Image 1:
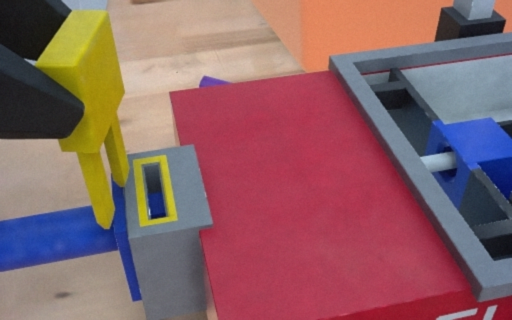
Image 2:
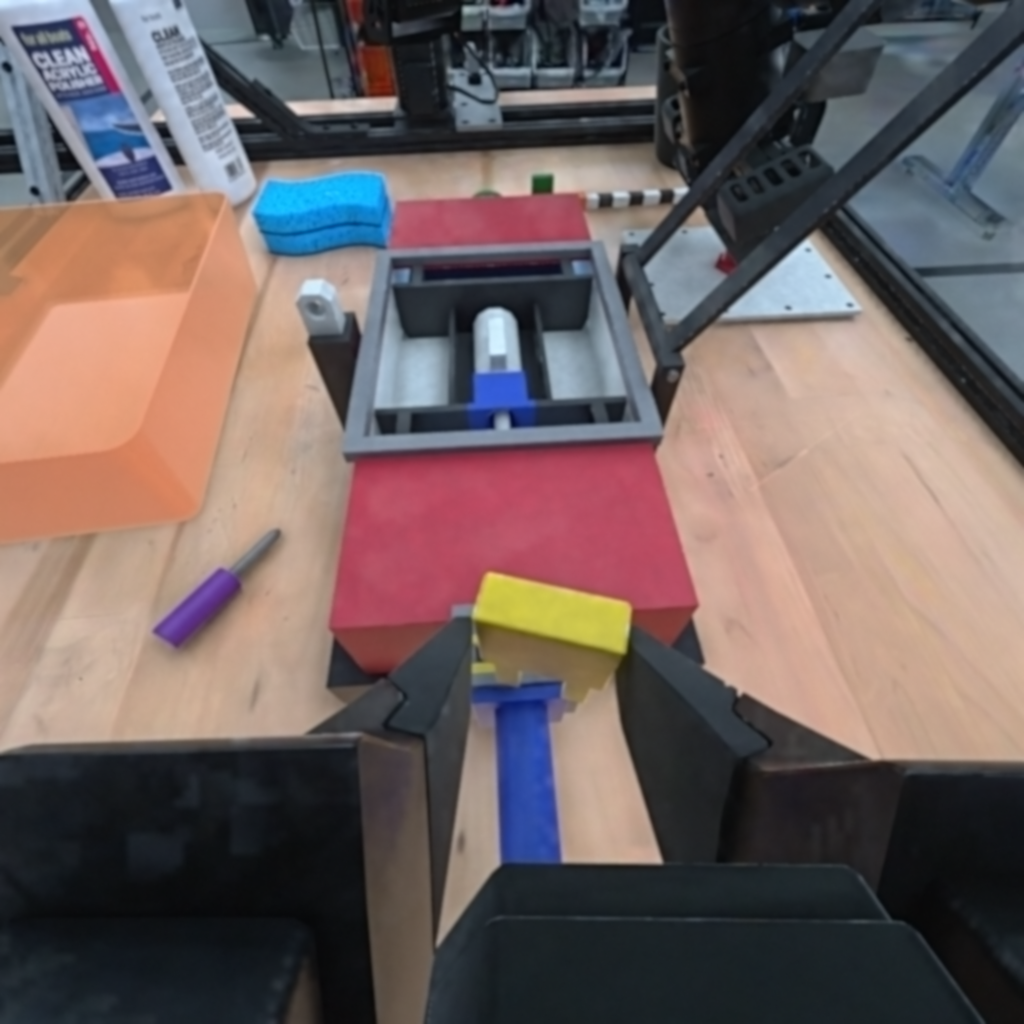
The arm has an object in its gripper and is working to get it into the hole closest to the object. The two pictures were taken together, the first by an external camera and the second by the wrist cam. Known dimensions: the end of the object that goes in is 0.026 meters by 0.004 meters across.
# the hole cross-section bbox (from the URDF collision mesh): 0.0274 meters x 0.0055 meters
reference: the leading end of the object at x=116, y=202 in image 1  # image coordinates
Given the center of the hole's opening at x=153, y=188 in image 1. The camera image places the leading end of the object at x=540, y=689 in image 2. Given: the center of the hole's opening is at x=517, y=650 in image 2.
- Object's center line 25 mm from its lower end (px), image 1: x=101, y=143
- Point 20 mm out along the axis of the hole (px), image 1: x=146, y=142
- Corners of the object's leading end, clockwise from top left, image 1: x=121, y=177, x=129, y=177, x=110, y=230, x=102, y=230
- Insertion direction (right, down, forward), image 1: [0.01, 0.77, 0.64]
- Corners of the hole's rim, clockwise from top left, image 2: x=472, y=643, x=561, y=637, x=564, y=658, x=473, y=664
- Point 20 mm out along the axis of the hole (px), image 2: x=517, y=627
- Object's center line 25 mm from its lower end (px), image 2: x=544, y=664
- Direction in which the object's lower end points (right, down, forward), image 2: [0.01, 0.55, 0.83]
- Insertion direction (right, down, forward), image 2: [0.01, 0.57, 0.82]
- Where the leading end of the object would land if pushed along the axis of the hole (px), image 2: x=540, y=690
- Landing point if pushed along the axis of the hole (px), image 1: x=117, y=206

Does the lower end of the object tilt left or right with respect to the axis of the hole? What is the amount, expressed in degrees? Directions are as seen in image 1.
Right, 1 deg

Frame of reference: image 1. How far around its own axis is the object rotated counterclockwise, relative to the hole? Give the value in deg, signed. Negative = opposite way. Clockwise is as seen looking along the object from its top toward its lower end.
-17

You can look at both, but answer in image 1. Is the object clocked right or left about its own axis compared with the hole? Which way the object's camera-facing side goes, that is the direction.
Left

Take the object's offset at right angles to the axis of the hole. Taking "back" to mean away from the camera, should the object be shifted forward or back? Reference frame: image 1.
back

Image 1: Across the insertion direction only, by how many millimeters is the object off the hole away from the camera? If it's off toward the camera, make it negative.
-5.2 mm

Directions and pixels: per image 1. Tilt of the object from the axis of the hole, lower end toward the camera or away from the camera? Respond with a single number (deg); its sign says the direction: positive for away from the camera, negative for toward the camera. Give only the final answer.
0

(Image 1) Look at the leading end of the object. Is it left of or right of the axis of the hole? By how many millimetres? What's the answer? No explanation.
Left, 12.9 mm

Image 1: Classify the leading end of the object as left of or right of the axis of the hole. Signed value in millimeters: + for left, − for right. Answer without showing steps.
+12.9

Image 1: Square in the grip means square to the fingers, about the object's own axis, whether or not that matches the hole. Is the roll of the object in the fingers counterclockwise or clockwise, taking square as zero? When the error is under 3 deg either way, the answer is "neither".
Clockwise

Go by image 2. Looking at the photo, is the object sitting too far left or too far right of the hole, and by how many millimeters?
Too far right, 7.5 mm

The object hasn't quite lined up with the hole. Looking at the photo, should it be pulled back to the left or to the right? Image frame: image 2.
It should be pulled back to the left.
